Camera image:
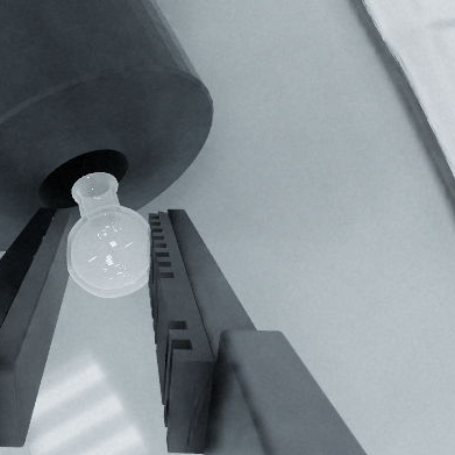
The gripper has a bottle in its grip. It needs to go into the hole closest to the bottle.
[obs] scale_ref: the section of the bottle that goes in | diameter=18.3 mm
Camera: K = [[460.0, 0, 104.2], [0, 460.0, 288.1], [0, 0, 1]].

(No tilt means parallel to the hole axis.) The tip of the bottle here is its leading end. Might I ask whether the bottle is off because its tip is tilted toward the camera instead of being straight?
No

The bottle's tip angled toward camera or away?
away

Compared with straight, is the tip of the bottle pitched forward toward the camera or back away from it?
The tip is pitched back away from the camera.

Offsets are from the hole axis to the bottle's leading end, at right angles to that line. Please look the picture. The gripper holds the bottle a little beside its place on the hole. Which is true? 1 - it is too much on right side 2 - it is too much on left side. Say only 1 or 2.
1

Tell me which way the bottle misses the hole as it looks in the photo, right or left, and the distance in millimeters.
Right, 1 millimeter

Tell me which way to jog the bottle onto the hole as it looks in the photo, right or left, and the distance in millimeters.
Left, 1 millimeter

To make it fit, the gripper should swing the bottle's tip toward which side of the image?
Left

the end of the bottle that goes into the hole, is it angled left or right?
right

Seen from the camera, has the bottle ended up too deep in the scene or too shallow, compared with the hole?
Too deep

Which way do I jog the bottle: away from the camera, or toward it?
toward
